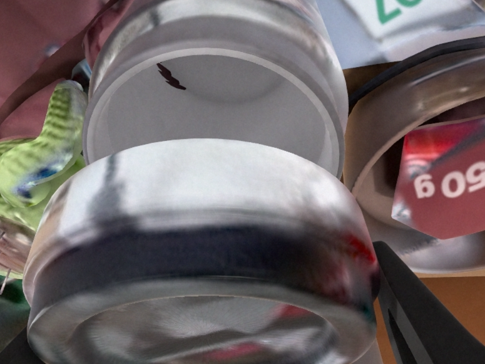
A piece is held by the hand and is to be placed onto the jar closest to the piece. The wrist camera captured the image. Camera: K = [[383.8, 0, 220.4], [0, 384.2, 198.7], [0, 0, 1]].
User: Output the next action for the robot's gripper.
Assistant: Swing the piece's tail end 5° to the left and 6° toward the viewer, pivoting on its leading end. Shift the piece 0.8 mm to the left and 8.0 mm toward the viewer. Then guide it straight on.
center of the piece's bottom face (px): (205, 252)
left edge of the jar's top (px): (81, 155)
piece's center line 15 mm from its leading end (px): (205, 303)
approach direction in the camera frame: [0.06, -0.69, 0.72]
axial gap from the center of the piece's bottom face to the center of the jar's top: 25.8 mm
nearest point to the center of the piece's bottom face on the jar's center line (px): (204, 233)
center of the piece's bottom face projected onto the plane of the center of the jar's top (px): (212, 190)
